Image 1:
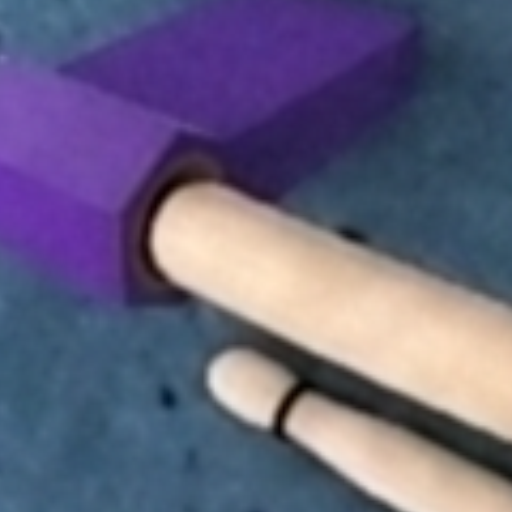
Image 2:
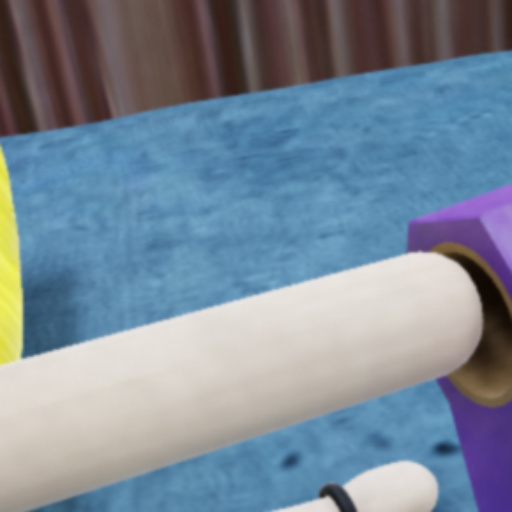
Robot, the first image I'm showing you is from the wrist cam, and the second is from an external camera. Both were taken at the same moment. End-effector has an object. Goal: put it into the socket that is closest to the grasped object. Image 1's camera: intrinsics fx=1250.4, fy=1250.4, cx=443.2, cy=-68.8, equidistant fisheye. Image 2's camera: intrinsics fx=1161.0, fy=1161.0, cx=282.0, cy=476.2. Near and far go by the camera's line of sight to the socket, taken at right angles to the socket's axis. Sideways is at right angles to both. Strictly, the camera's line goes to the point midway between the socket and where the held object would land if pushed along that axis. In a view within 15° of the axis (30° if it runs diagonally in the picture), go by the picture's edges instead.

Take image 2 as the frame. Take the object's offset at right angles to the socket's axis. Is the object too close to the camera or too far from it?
Too close
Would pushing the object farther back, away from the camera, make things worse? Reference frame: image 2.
No
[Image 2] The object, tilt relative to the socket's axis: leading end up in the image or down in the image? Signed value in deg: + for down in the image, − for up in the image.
5
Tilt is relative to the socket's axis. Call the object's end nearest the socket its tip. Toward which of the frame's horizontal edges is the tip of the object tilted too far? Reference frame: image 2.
Toward the bottom edge
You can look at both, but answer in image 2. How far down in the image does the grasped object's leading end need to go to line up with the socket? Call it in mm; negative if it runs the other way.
3
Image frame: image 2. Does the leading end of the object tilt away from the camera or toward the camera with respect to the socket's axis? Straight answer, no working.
Away
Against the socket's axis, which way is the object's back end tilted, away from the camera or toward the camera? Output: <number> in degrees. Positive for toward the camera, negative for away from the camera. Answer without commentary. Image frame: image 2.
3
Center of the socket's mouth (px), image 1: (180, 222)
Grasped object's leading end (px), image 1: (174, 222)
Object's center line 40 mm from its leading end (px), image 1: (405, 329)
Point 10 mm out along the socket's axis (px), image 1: (235, 246)
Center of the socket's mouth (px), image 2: (468, 326)
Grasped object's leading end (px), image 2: (461, 304)
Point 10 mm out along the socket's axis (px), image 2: (401, 353)
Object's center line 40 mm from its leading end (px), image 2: (159, 394)
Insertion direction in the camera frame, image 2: [0.86, -0.38, 0.35]
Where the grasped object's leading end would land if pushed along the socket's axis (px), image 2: (472, 300)
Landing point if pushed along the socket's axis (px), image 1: (165, 218)
